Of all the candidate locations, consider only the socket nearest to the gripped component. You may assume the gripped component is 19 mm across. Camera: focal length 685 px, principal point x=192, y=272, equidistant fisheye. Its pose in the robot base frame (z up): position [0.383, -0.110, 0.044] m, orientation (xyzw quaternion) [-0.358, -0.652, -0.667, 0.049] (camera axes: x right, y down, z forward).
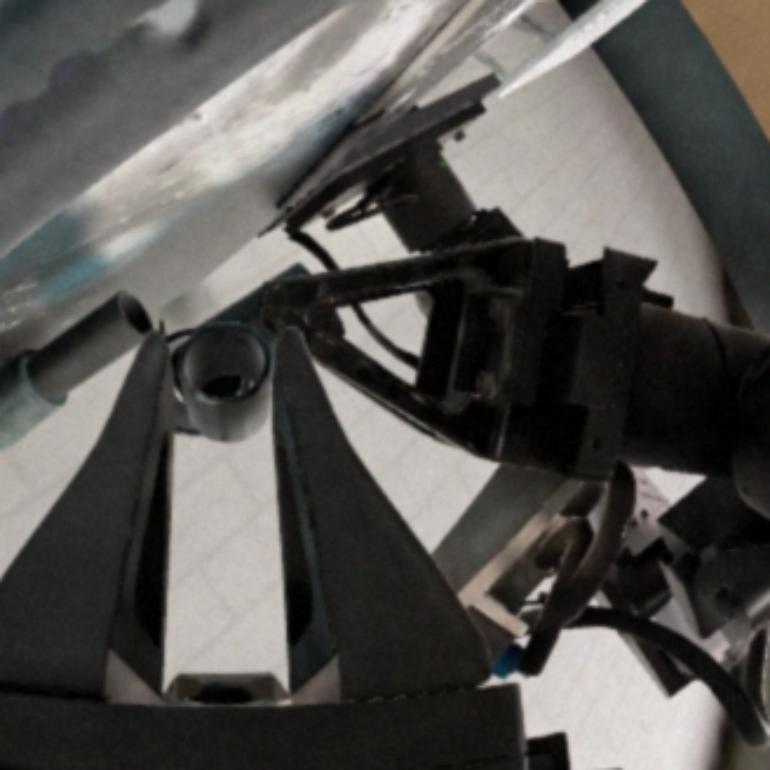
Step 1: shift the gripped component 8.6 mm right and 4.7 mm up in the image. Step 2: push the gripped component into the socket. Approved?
No. That move goes the wrong way. Tilt the gripped component's back end 2.2 degrees right and 27.9 degrees down in the image, pivoting on its leading end. Move the gripped component 8.6 mm left and 4.7 mm up in the image. Then slide it straight in.

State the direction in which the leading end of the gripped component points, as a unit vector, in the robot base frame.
[0.57, 0.70, 0.42]

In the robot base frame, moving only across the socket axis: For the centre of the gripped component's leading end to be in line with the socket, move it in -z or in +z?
-z

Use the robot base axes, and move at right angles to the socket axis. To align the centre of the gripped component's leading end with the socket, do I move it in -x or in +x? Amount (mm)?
4.3 mm +x
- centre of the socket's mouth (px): x=195, y=383
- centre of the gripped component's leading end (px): x=229, y=406
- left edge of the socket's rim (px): x=147, y=382
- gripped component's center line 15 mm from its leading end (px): x=226, y=379
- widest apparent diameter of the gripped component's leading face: 81 px
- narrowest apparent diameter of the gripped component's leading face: 74 px
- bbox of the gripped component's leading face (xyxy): [188, 369, 269, 444]
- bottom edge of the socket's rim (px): x=195, y=430
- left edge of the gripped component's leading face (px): x=188, y=406
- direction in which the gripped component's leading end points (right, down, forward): [0.09, 0.55, 0.83]
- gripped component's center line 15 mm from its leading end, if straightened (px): x=228, y=413
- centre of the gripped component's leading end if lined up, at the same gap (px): x=192, y=386
